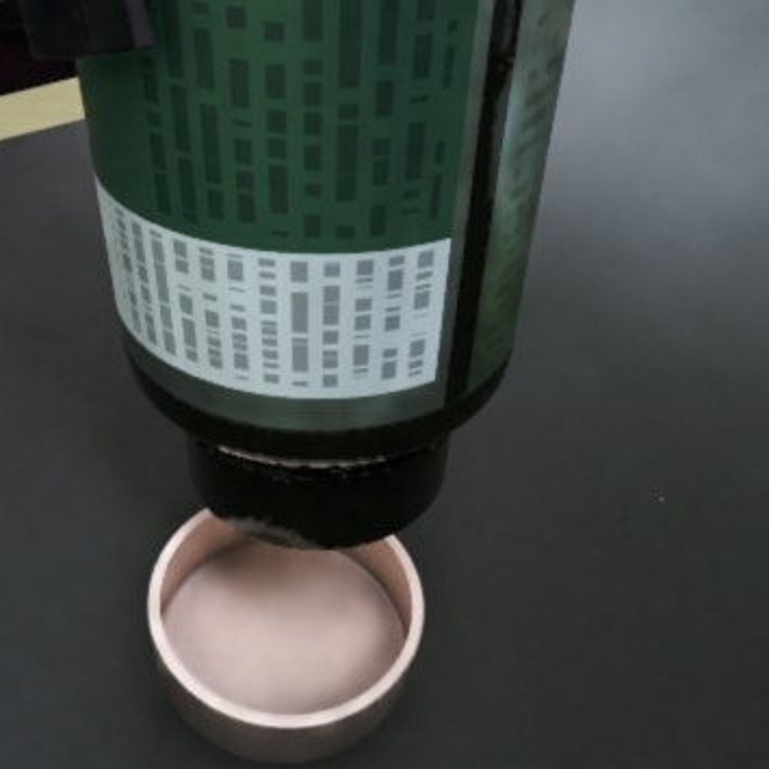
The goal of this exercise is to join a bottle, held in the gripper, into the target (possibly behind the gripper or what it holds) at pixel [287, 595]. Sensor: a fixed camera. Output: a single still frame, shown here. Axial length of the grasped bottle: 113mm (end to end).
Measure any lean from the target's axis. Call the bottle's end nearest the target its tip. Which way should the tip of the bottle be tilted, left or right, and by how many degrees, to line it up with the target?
Left, 5 degrees
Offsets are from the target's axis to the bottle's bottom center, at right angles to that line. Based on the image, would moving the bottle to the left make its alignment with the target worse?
No
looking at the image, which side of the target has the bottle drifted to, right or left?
right
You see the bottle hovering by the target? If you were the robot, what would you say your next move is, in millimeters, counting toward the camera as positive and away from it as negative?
+17.5 mm
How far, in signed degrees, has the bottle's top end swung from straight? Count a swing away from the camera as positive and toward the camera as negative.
+8°
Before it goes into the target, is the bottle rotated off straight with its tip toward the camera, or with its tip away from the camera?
It's rotated with its tip toward the camera.
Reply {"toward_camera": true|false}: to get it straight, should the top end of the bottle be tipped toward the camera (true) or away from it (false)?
{"toward_camera": true}
